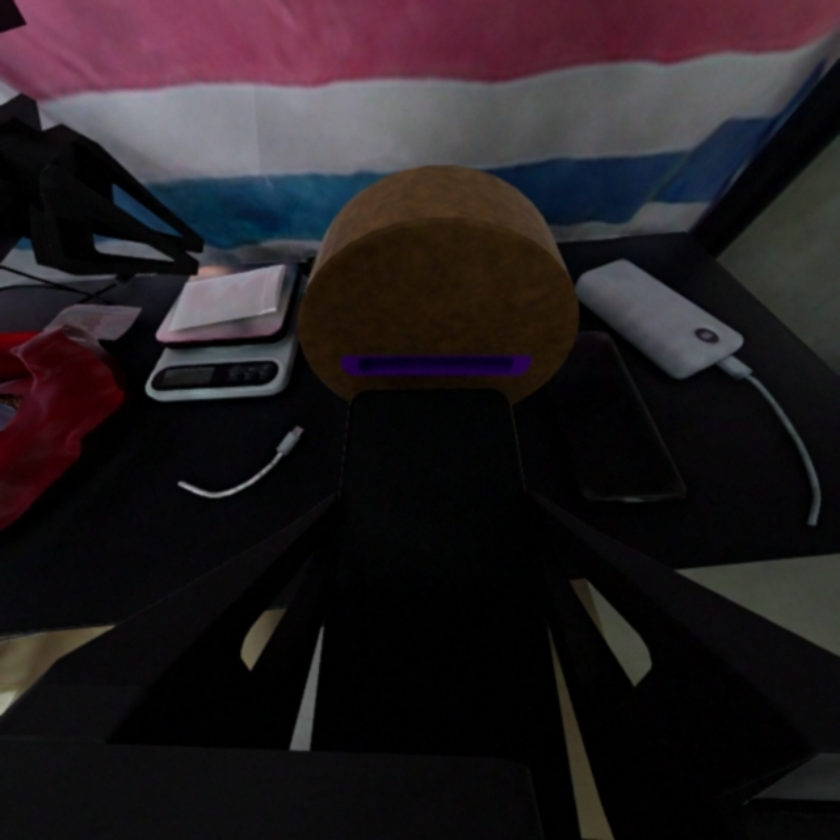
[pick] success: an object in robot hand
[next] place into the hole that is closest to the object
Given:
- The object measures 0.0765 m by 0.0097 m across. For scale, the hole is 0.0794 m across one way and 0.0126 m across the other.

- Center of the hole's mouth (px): (434,365)
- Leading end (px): (428,391)
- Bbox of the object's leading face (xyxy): [361, 385, 498, 396]
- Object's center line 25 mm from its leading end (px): (430,439)
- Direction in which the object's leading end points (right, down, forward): [-0.01, -0.92, 0.39]
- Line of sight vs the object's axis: 61°
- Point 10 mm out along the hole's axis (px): (434,381)
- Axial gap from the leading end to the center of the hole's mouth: 15.2 mm
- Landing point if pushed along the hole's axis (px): (428,366)
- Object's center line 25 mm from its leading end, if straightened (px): (429,438)
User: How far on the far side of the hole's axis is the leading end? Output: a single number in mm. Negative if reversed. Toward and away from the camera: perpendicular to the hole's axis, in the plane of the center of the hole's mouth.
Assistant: 0.5
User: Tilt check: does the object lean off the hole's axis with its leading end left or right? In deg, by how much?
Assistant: 1° left
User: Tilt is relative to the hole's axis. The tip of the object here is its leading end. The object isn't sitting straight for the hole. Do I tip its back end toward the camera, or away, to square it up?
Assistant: Toward
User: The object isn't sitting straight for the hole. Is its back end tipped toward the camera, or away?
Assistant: Away
